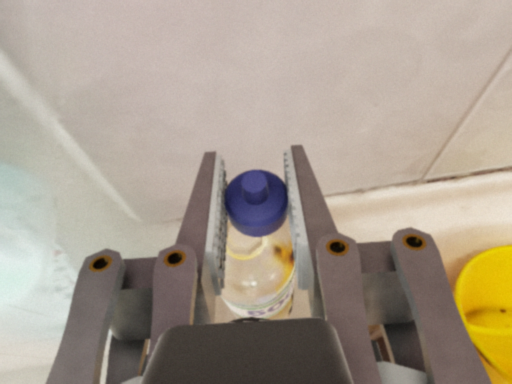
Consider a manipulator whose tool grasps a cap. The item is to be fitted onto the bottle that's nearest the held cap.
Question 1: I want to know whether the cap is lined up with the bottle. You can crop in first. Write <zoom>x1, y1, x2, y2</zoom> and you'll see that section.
<zoom>190, 150, 340, 300</zoom>
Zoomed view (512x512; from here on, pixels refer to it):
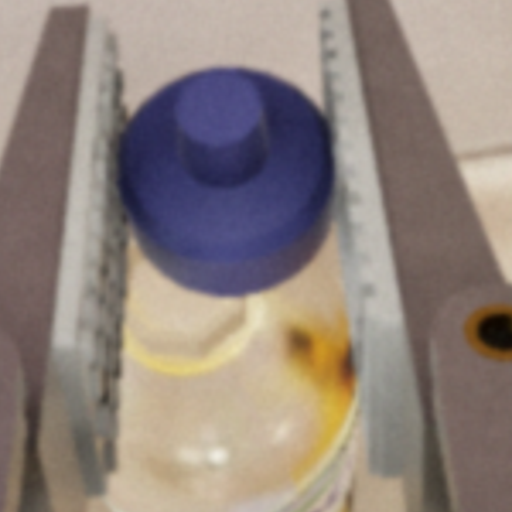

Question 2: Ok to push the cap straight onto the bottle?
No. Move the cap 8.7 mm left and 2.9 mm away from the camera. Then slide it straight on.
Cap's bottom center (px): (231, 199)
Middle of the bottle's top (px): (179, 277)
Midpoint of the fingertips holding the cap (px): (224, 90)
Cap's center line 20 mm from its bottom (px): (219, 117)
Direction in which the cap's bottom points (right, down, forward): [0.06, 0.47, 0.88]
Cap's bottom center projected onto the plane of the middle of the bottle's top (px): (244, 283)
